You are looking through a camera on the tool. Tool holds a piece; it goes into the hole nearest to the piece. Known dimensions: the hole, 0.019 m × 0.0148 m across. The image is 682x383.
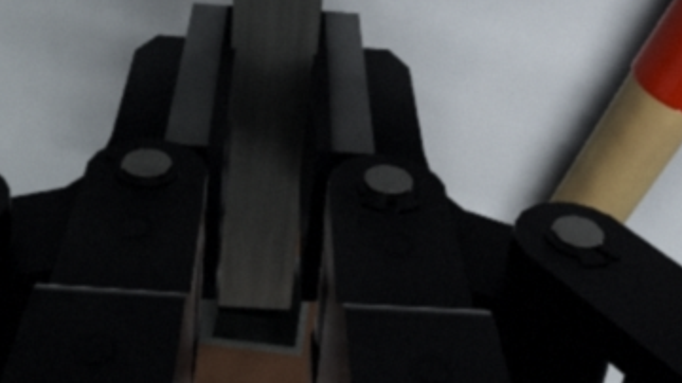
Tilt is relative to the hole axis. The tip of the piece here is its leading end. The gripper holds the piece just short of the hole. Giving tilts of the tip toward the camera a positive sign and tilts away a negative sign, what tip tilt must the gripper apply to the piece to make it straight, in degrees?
+4.2°
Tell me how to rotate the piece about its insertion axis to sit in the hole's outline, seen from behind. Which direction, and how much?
Clockwise, 6.1 degrees
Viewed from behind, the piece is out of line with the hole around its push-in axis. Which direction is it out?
Counterclockwise
